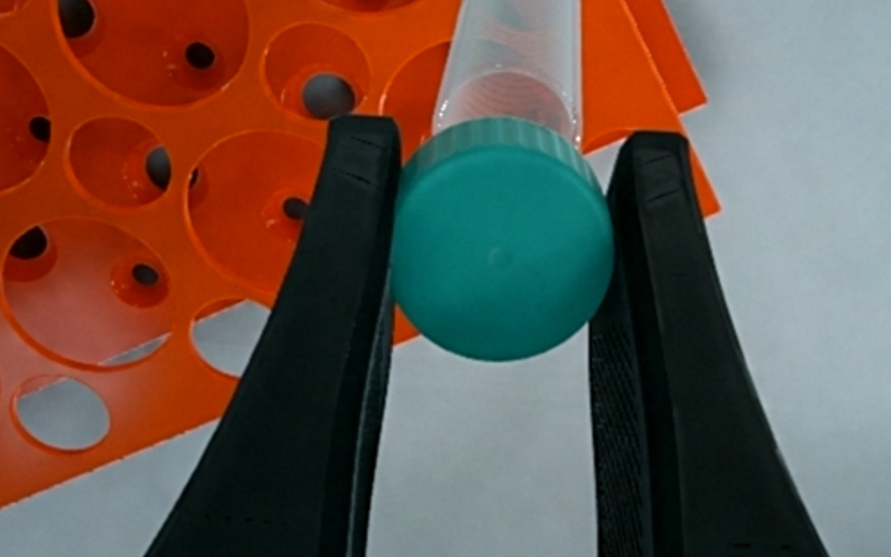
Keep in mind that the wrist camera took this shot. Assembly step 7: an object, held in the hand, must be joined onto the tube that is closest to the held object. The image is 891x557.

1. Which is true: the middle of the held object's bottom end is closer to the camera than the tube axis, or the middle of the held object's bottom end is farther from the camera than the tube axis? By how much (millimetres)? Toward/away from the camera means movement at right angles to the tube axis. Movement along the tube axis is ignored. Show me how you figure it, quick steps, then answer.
Leading end at [497, 222], tube at [507, 133]
Gap along the axis ≈ 21.4 mm
Pushed straight on, it lands at [508, 136]
Its miss has a component of 2.9 px farther from the camera
Scale that way ≈ 8.26 px/mm
Offset = 2.9 / 8.26 = 0.4 mm
Answer: 0.4 mm farther
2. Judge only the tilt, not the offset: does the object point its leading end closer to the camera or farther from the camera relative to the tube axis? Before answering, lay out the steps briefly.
If it were straight, the object would be seen about 27° from end-on
It's seen about 18° from end-on
Its rear end leans 27 - 18 = 9° closer to the camera, so its leading end points farther from the camera
Answer: Farther
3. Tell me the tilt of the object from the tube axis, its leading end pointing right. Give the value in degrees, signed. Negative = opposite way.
-4
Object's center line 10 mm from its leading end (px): [500, 256]
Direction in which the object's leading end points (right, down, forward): [-0.11, -0.31, 0.94]
